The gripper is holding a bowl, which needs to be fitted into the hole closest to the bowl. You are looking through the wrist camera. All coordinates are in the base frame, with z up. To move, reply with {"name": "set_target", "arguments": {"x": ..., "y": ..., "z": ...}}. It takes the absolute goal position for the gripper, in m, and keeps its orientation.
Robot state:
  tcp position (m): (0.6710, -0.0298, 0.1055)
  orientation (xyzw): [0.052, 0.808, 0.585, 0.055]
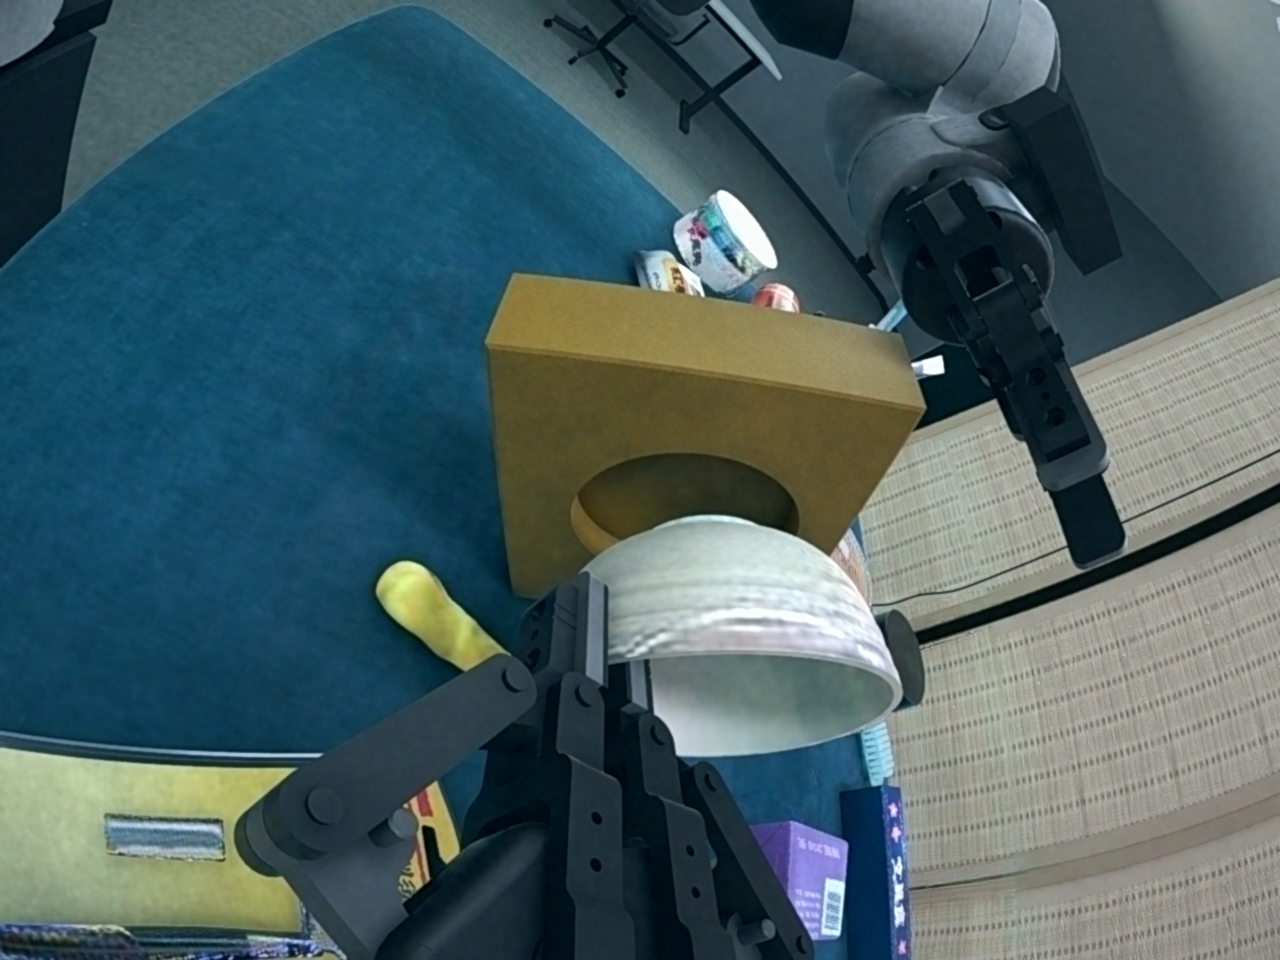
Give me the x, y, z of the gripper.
(0.6710, -0.0298, 0.1055)
